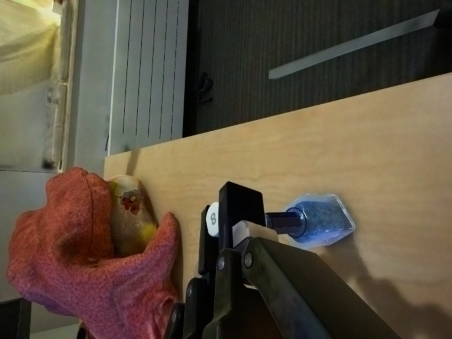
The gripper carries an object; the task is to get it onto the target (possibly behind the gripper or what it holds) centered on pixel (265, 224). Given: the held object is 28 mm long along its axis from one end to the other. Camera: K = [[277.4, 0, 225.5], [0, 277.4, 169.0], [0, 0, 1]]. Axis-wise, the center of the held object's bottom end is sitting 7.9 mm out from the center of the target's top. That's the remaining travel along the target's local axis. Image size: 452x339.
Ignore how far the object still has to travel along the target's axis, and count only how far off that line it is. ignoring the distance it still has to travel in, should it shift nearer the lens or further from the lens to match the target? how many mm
further from the lens, 1.6 mm
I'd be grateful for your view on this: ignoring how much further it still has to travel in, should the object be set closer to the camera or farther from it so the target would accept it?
farther
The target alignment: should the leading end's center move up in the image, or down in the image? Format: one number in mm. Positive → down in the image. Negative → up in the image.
0.8
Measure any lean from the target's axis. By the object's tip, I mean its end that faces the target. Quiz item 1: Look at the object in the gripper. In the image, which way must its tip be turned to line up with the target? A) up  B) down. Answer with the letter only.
A
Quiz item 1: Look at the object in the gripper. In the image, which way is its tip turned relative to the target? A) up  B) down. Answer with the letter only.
B
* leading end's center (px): (256, 223)
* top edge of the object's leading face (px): (257, 207)
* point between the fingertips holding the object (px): (228, 202)
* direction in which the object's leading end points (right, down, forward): [0.85, 0.18, 0.50]
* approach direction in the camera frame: [0.81, 0.07, 0.58]
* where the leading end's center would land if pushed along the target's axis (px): (267, 222)
